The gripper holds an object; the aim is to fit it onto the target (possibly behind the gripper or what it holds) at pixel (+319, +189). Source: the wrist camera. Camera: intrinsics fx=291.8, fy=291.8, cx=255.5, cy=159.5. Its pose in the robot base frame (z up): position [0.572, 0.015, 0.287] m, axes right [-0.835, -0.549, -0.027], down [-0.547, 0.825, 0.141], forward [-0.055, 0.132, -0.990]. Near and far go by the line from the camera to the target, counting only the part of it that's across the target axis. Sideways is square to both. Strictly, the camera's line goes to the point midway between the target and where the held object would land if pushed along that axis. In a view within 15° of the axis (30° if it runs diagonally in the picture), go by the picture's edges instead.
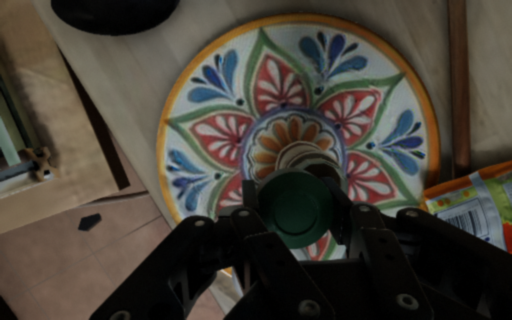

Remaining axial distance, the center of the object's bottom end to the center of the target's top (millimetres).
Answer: 10.4 mm
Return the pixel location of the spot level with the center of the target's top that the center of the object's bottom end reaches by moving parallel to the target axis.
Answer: (287, 197)
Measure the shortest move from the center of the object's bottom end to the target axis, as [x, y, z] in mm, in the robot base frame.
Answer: [-12.7, -14.0, 0.0]
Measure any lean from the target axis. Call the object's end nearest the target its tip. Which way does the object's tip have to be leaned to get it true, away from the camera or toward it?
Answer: Away
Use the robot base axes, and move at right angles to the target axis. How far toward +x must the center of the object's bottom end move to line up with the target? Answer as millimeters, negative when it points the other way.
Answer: -12.7
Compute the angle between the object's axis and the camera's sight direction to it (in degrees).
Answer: 20°
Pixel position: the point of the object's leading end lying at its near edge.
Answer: (272, 171)
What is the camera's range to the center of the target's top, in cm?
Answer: 17.6 cm
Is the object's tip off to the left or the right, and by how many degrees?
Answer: The left, 4°
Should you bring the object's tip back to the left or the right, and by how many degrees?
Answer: The right, 4°
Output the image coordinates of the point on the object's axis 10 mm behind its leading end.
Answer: (292, 208)
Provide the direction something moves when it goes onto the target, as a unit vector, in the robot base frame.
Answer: [0.00, 0.00, -1.00]
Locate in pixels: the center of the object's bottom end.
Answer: (289, 202)
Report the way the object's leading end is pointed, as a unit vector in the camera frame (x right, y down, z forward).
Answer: [-0.06, -0.17, 0.98]
